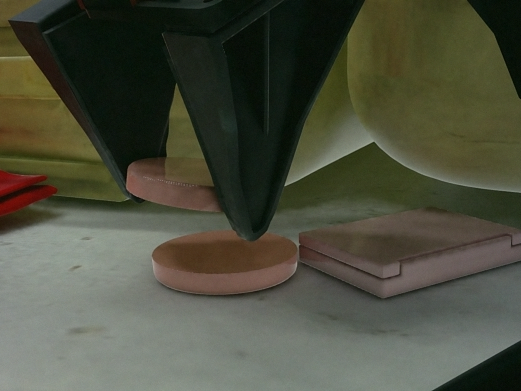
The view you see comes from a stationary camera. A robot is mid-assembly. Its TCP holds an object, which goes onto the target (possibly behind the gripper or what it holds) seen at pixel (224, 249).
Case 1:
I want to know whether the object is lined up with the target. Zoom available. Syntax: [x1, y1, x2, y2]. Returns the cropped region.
[70, 40, 360, 330]
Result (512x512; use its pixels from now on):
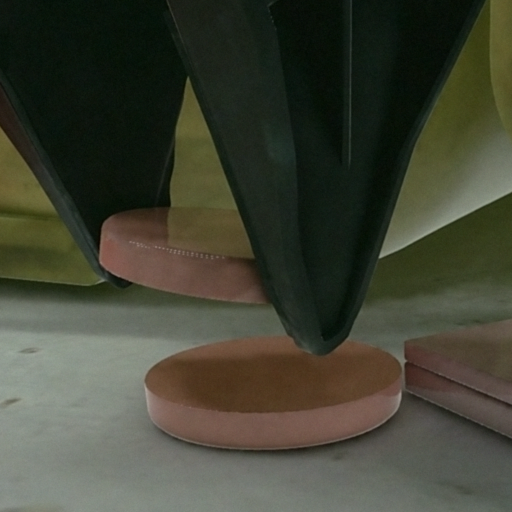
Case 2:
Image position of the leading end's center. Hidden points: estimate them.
(235,269)
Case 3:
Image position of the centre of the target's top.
(273,370)
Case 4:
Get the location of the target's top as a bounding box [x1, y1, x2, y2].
[144, 335, 402, 412]
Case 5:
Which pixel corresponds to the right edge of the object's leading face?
(368,282)
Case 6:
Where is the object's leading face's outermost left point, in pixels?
(99,256)
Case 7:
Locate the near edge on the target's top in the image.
(277,412)
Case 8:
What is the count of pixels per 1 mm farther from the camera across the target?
1.3
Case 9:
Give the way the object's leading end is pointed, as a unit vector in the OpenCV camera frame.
[-0.11, 0.97, 0.21]
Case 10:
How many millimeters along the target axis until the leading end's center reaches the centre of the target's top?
24.6 mm
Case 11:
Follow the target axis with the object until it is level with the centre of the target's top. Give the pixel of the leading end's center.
(240,381)
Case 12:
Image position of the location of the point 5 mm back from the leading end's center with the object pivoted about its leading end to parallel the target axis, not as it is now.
(234,246)
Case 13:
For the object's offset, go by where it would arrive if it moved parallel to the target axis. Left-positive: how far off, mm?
7.2 mm
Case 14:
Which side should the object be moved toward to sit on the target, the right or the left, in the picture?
right
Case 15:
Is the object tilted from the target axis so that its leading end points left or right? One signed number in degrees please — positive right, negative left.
-8
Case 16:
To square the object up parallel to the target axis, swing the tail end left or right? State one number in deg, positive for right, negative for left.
-8
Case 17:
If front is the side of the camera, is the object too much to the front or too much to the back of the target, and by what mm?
Too much to the front, 7.0 mm.
